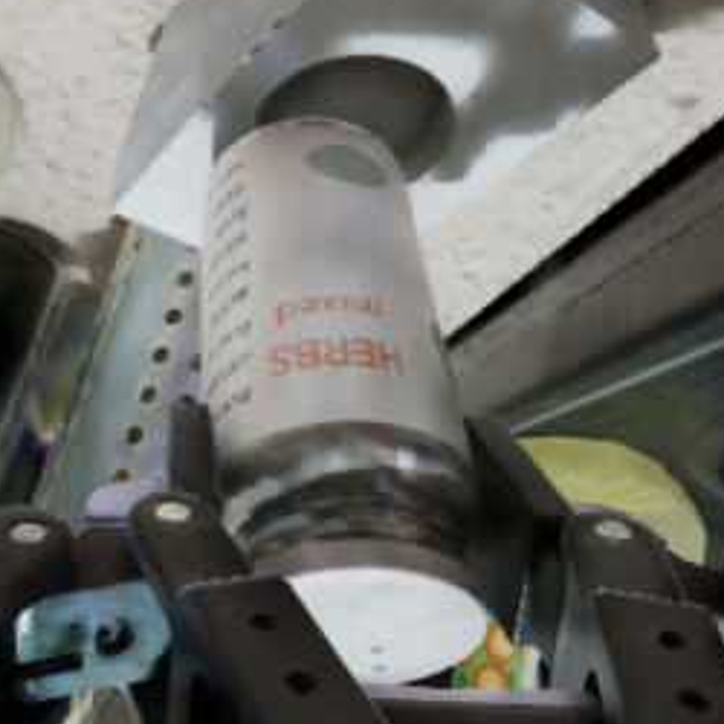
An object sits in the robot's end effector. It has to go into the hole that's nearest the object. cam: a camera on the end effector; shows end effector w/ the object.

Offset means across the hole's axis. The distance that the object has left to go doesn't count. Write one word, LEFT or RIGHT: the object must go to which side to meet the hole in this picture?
RIGHT
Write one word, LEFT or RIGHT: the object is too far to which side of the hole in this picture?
LEFT
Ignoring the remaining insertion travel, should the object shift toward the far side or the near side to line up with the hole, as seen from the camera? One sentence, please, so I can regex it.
It should shift toward the near side.
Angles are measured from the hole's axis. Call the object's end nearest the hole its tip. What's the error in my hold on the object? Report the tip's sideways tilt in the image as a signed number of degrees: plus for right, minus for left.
-2°
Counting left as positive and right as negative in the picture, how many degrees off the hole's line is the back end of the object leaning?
-2°
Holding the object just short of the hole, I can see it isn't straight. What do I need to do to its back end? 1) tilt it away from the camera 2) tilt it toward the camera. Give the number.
1
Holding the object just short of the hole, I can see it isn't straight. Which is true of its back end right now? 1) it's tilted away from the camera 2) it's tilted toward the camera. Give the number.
2
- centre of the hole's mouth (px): (352, 134)
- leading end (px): (301, 192)
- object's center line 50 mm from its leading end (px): (320, 357)
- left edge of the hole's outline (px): (251, 145)
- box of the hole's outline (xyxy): [251, 55, 456, 201]
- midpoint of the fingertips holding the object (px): (325, 452)
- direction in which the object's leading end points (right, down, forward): [0.03, -0.71, 0.71]
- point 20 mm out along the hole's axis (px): (359, 198)
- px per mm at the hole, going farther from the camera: 3.1
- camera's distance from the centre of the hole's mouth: 22.8 cm
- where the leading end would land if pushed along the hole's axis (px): (299, 149)
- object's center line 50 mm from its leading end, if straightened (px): (313, 379)
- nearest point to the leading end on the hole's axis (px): (357, 177)
